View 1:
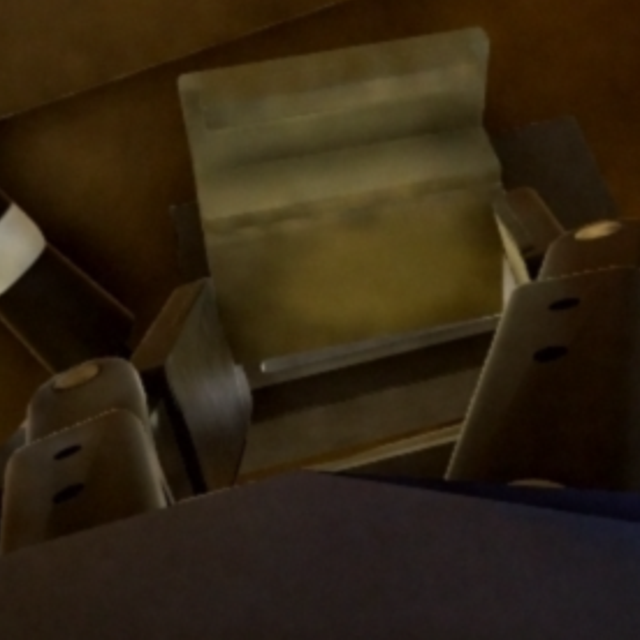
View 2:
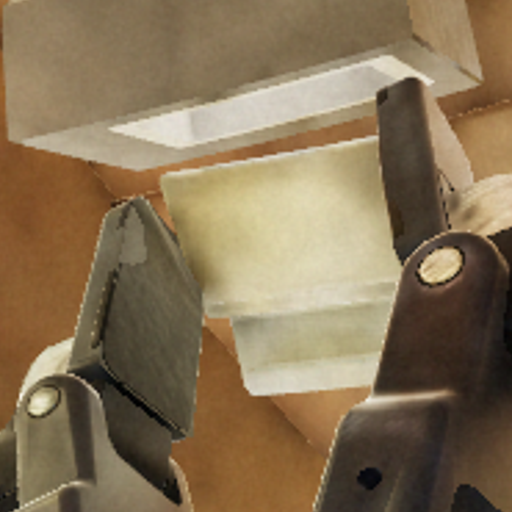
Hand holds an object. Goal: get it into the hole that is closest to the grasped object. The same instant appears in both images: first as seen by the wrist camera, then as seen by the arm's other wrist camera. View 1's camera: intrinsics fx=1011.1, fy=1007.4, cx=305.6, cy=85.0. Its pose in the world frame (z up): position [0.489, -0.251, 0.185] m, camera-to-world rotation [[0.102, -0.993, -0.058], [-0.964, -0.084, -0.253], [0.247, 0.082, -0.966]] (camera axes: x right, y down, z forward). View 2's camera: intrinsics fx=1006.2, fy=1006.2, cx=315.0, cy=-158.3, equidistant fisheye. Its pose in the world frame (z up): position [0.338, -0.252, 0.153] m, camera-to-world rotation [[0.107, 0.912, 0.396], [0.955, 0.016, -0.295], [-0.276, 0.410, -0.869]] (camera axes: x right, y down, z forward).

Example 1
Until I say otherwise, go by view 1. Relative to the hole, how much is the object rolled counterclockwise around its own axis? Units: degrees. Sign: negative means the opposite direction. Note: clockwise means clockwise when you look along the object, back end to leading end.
-2

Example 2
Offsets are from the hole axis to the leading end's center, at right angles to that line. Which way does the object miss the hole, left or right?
left

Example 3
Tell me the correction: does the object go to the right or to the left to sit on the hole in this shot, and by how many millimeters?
To the right, 4 millimeters

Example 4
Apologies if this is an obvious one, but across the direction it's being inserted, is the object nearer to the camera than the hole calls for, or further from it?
nearer

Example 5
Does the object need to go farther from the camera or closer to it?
Farther from the camera, by 6 mm.

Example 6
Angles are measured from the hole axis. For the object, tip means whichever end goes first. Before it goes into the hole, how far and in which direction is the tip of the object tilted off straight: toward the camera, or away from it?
13° toward the camera
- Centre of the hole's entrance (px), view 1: (378, 283)
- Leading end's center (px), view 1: (354, 292)
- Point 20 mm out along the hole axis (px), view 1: (379, 229)
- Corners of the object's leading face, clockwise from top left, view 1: (211, 268), (466, 222), (505, 317), (227, 370)
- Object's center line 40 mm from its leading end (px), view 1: (347, 107)
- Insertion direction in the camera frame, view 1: [0.05, 0.58, 0.82]
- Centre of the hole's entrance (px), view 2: (271, 108)
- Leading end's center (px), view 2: (297, 149)
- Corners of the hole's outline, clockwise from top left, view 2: (132, 125), (368, 64), (410, 87), (192, 142)
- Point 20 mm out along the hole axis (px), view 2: (289, 220)
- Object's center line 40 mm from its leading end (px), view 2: (344, 379)
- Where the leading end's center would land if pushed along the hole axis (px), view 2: (288, 96)
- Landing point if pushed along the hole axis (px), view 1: (354, 315)

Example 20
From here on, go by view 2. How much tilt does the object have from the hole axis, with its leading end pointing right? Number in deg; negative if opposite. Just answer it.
-2

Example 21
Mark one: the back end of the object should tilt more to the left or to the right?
left

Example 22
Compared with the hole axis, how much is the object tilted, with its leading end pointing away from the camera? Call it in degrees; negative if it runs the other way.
-13
